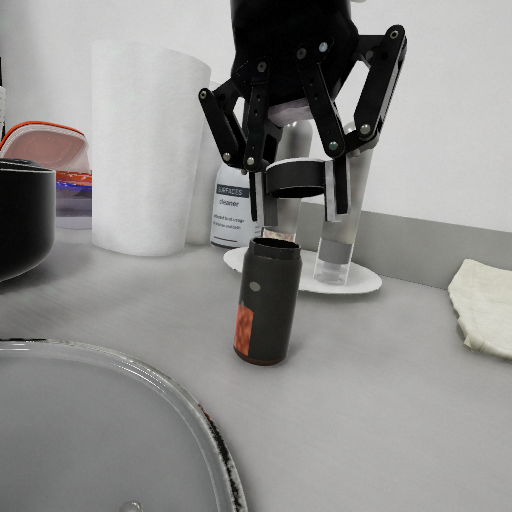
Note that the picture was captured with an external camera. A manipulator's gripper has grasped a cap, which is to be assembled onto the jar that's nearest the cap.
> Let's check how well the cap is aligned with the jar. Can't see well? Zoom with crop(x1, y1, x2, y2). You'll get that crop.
crop(250, 150, 370, 270)
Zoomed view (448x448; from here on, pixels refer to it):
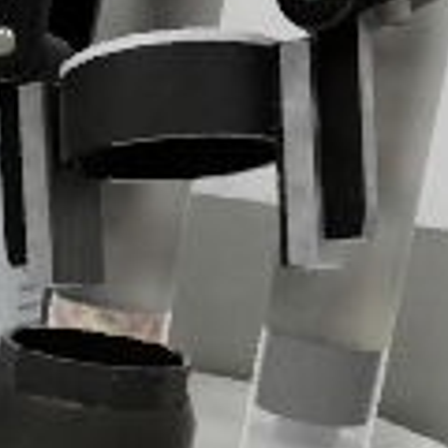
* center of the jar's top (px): (95, 346)
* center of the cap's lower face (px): (179, 160)
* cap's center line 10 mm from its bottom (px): (177, 103)
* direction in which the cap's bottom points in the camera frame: [0.04, 1.00, 0.00]
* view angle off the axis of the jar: 79.7°
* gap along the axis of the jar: 35.0 mm
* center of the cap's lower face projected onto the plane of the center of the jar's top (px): (149, 353)
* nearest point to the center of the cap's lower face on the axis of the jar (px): (124, 153)

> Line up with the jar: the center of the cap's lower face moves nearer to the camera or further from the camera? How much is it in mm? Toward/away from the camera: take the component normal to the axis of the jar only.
Unclear from this view: probably between 16.0 mm nearer and 1.0 mm further. I'd look again from closer, or from another side.

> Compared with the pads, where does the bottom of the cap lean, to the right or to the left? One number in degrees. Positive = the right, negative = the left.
0.4

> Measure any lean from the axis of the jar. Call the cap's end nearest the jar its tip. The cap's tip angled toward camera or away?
toward
